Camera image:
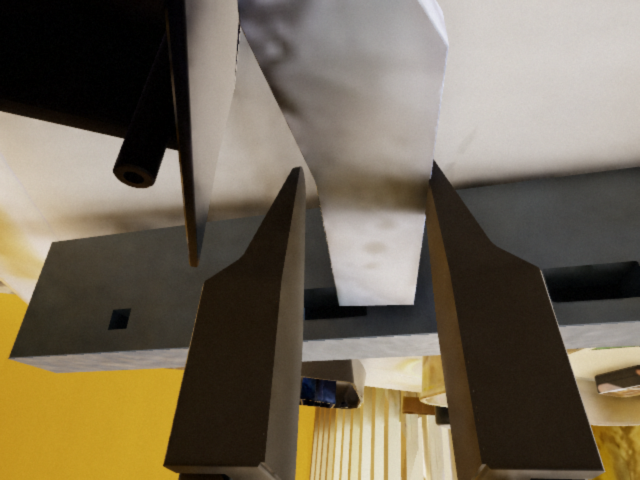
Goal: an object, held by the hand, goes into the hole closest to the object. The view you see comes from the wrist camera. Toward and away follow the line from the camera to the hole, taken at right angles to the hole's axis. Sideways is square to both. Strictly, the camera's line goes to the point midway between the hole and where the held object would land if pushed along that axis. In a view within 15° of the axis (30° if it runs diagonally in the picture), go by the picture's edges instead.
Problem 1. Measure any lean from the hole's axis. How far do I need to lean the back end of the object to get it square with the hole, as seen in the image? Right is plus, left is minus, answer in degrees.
-6°

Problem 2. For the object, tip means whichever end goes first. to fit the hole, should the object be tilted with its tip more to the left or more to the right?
right

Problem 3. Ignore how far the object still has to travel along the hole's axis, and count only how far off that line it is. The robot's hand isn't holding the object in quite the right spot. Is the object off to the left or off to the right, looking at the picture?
It's off to the right.

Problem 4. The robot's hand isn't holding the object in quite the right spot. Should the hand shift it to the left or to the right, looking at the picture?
It should shift it to the left.

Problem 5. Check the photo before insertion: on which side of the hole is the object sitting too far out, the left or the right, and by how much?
The right, 14.8 mm
